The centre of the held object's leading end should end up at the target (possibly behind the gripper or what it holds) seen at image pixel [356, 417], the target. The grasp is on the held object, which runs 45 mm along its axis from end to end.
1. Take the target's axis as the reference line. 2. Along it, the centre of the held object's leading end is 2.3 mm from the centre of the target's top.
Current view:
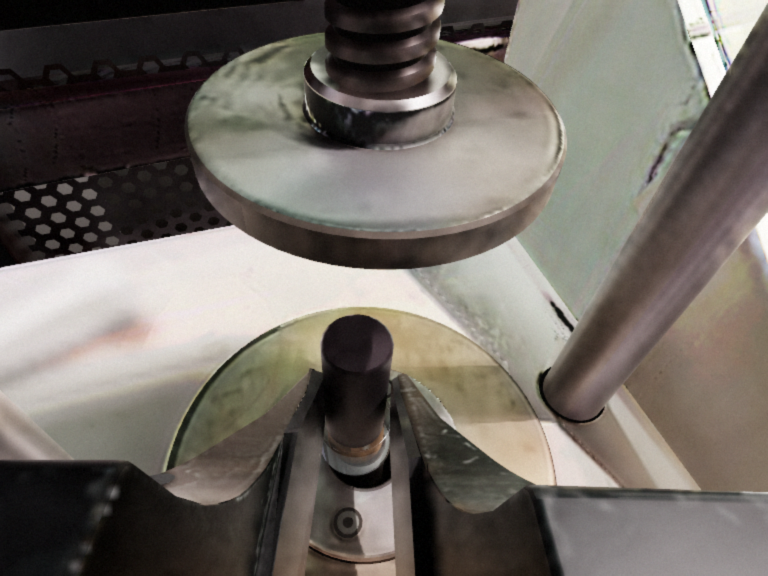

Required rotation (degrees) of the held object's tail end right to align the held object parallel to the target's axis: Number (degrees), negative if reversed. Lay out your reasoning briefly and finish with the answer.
Leading end at (354, 421)
30 mm back along its center line: (356, 372)
If it were straight, that would be at (355, 370)
The difference has a component of 0.6 px right
At about 3.77 px/mm, that's 0.6 / 3.77 = 0.2 mm
Its tail end leans asin(0.2 / 30) = 0° that way
So: 0
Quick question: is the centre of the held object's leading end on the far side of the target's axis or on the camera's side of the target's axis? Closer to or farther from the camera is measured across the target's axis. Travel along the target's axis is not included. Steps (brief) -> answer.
Leading end at (354, 421), target at (356, 417)
Gap along the axis ≈ 2.3 mm
Pushed straight on, it lands at (354, 424)
Its miss has a component of 6.3 px towards the camera
Scale that way ≈ 2.95 px/mm
Offset = 6.3 / 2.95 = 2.1 mm
So: camera's side
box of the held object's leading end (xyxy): [326, 394, 383, 449]
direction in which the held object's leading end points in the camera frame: [-0.06, 0.63, 0.77]
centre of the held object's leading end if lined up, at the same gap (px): (356, 414)
